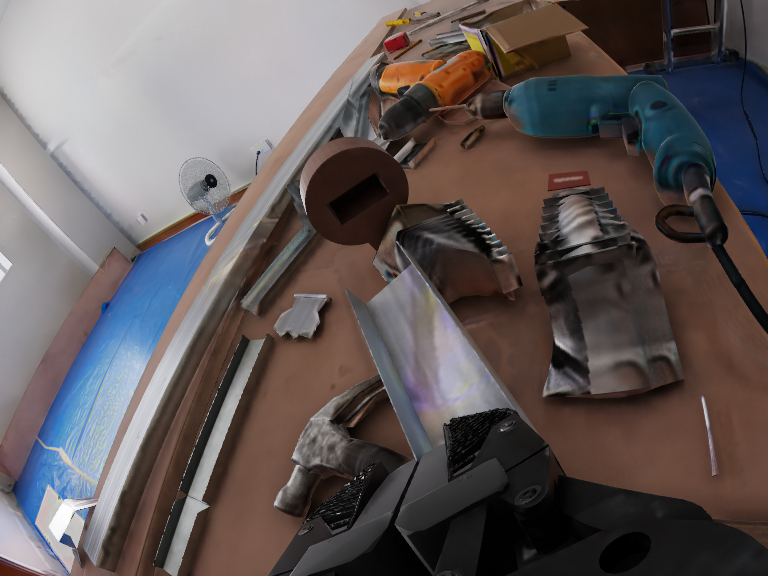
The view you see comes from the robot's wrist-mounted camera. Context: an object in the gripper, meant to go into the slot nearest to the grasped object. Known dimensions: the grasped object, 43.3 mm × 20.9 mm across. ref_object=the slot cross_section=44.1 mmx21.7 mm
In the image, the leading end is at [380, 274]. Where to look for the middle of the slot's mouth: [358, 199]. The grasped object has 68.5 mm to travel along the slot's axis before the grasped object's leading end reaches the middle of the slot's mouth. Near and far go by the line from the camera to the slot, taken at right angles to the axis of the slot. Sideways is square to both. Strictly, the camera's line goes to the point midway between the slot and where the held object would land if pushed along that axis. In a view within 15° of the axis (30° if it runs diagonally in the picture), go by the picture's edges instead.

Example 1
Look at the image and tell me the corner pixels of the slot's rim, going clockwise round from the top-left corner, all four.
[326, 204], [376, 171], [390, 193], [341, 225]

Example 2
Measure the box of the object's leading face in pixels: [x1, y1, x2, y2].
[344, 241, 416, 305]

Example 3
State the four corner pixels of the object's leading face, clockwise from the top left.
[344, 287], [396, 241], [416, 260], [365, 305]

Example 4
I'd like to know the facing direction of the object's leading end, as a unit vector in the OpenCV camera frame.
[-0.30, -0.54, 0.79]

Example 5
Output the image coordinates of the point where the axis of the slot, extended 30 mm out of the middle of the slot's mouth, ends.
[369, 215]

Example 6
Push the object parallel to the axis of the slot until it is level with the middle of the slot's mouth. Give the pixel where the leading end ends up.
[354, 225]

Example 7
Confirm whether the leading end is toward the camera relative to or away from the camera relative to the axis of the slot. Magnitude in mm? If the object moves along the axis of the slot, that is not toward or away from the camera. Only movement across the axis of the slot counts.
Away, 18 mm

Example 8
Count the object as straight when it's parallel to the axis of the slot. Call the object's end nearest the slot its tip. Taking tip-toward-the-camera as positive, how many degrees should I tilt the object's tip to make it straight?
2 degrees

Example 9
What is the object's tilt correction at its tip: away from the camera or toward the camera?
The tip needs 2° toward the camera.

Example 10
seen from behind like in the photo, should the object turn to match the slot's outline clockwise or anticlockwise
clockwise

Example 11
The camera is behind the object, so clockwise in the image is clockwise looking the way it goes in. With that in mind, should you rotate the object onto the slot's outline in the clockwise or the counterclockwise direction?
Rotate it in the clockwise direction.

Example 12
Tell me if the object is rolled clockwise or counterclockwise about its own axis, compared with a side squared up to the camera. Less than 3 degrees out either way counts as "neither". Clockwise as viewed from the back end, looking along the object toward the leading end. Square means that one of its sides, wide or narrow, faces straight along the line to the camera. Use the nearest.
Counterclockwise

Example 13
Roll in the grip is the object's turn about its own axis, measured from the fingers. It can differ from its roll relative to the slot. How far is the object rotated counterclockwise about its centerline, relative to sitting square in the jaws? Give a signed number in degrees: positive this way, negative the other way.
12
